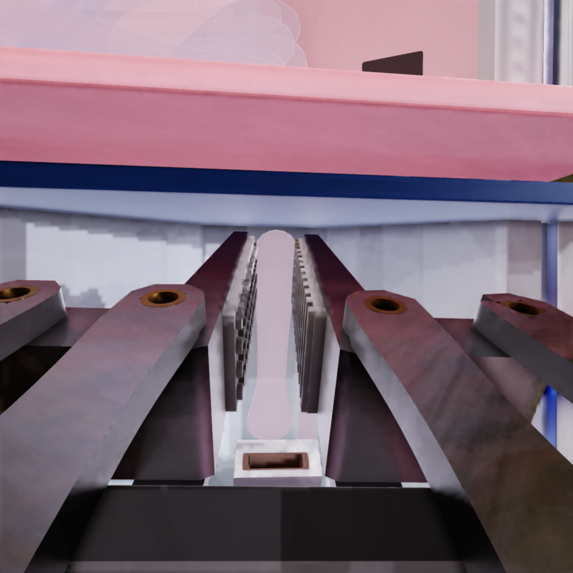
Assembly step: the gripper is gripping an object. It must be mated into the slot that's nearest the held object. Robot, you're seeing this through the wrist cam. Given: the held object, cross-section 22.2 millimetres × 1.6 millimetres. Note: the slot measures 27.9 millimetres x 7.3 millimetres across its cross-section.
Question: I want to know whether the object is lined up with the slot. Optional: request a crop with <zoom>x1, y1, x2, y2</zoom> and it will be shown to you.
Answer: <zoom>190, 290, 420, 520</zoom>
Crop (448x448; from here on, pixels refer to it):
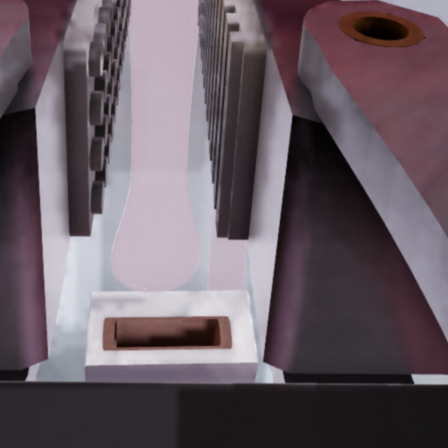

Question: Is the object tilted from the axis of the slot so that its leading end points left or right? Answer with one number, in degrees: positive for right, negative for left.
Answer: 1

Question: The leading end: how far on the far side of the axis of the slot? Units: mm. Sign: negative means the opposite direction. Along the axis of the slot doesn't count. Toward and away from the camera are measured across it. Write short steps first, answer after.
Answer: Leading end at (154, 290), slot at (167, 332)
Gap along the axis ≈ 7.1 mm
Pushed straight in, it lands at (153, 306)
Its miss has a component of 25.3 px farther from the camera
Scale that way ≈ 3.58 px/mm
Offset = 25.3 / 3.58 = 7.1 mm
Answer: 7.1

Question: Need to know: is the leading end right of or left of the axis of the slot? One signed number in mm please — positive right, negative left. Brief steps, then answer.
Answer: Leading end at (154, 290), slot at (167, 332)
Gap along the axis ≈ 7.1 mm
Pushed straight in, it lands at (153, 306)
Its miss has a component of 16.0 px left
Scale that way ≈ 3.73 px/mm
Offset = 16.0 / 3.73 = 4.3 mm
Answer: -4.3

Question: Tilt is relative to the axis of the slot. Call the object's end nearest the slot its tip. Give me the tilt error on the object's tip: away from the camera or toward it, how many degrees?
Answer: Away from the camera, 5°

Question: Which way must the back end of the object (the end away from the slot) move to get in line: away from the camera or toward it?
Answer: Away from the camera

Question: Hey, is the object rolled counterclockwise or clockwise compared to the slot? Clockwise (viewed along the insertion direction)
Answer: Counterclockwise

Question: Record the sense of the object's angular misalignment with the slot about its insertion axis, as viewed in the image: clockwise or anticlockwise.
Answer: anticlockwise
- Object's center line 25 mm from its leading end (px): (156, 238)
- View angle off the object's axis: 28°
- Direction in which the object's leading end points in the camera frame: [-0.05, 0.79, 0.61]
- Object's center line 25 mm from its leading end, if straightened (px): (159, 230)
